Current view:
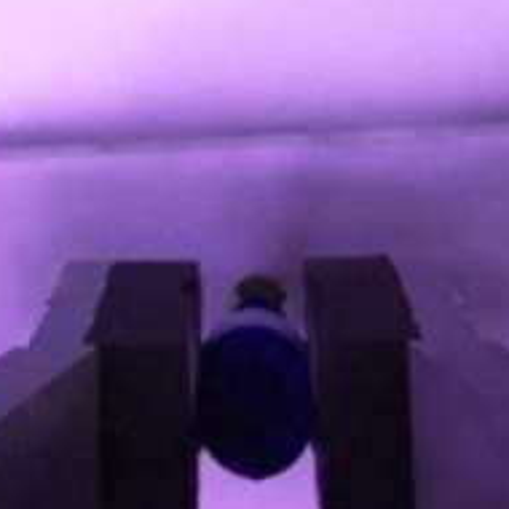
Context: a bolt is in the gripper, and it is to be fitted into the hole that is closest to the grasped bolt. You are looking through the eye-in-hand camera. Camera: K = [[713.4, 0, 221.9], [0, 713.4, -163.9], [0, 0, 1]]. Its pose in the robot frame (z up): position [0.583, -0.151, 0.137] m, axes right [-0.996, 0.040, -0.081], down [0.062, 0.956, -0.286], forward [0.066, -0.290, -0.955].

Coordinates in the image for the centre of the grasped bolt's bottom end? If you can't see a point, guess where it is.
(258, 329)
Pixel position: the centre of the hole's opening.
(259, 310)
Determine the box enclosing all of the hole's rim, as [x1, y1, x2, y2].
[228, 275, 290, 346]
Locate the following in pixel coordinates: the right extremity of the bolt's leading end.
(288, 334)
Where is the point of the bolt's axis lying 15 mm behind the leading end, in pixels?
(256, 361)
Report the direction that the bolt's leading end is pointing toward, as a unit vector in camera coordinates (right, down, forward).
[0.07, 0.39, 0.92]
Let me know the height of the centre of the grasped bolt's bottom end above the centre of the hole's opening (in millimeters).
6.3
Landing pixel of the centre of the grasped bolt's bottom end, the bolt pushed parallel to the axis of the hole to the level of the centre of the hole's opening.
(260, 312)
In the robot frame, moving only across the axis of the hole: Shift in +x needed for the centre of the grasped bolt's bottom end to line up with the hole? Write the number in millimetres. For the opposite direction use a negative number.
0.2
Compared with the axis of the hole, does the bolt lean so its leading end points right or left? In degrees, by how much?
0°
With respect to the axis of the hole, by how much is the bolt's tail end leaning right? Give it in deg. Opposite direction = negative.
0
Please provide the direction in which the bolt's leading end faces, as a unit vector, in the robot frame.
[0.02, 0.11, -0.99]
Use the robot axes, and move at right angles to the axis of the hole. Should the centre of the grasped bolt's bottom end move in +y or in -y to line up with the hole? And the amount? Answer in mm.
0.3 mm -y
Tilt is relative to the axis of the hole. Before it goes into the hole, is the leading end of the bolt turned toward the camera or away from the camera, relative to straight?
away
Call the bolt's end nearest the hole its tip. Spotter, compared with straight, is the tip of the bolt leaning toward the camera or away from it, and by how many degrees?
Away from the camera, 6°
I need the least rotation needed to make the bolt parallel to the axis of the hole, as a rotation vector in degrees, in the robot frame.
[-6, 1, 0]
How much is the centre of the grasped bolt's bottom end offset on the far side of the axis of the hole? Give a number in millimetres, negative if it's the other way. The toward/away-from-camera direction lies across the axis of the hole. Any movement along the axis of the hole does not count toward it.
0.2
